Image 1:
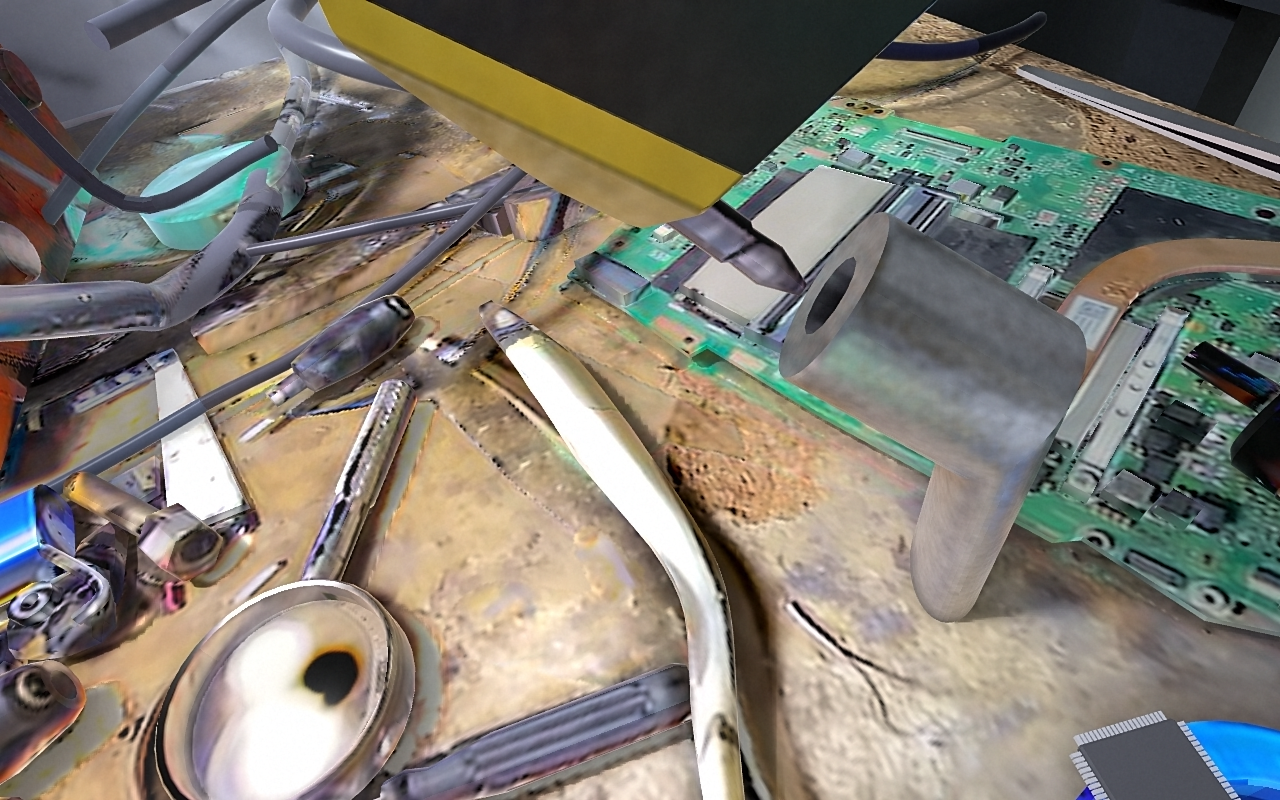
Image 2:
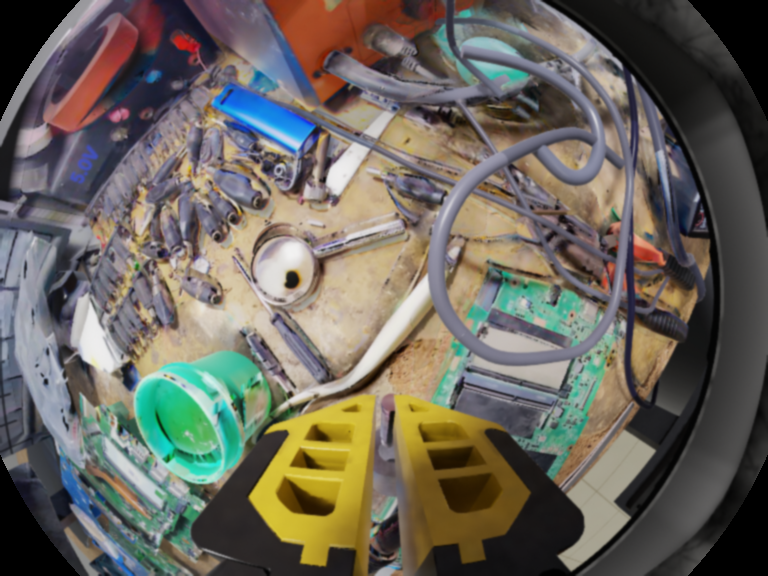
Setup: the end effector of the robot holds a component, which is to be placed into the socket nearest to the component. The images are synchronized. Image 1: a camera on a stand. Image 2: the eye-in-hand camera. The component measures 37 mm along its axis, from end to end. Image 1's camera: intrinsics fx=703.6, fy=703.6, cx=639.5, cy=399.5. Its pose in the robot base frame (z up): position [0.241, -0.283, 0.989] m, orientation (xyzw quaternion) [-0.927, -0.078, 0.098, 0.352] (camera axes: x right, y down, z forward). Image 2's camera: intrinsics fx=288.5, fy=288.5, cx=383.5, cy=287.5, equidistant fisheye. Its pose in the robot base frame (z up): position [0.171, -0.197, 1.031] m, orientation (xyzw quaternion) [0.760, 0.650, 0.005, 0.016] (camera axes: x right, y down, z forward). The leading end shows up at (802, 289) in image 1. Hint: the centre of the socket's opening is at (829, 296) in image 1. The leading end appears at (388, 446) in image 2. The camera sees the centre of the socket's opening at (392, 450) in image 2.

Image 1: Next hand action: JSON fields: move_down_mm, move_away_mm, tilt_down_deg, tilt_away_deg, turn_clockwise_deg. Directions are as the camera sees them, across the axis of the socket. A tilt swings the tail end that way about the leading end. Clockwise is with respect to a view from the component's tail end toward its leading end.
{"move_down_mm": -1.0, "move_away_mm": 1.3, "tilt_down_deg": 6, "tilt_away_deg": 0, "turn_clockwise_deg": 0}

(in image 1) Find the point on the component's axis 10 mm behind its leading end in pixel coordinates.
(741, 246)

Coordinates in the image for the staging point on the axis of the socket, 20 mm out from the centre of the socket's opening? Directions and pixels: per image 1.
(701, 223)

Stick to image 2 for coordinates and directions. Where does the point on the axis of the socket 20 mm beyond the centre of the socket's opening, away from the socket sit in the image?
(391, 427)

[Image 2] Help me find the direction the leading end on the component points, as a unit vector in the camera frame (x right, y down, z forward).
[-0.02, 0.81, 0.59]

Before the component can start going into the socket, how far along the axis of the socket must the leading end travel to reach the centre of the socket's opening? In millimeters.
4 mm

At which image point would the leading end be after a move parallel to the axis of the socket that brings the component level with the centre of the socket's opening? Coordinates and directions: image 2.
(388, 450)

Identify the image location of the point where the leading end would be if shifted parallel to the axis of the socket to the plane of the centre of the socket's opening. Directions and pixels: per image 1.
(827, 303)
